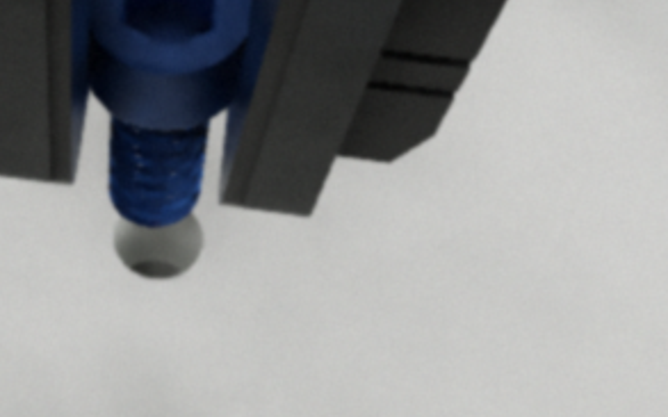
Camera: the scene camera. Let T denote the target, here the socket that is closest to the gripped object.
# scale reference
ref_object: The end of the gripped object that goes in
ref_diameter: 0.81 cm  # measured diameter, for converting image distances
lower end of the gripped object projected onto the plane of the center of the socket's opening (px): (148, 287)
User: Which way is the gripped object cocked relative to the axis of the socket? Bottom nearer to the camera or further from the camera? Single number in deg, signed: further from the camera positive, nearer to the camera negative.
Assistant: -1
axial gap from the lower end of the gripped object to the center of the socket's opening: 20.2 mm
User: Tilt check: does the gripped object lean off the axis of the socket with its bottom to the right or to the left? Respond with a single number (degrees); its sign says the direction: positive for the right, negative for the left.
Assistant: -1
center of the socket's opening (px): (158, 238)
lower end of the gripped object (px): (153, 190)
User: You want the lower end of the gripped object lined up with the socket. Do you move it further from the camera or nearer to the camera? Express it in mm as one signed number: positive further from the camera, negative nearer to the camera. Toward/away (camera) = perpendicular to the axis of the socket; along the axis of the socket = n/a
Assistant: 5.7
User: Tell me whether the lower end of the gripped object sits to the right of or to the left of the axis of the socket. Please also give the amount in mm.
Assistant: left, 0.7 mm
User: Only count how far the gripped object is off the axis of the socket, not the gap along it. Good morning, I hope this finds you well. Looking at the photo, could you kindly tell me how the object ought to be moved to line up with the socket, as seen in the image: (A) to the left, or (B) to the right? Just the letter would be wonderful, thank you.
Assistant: B
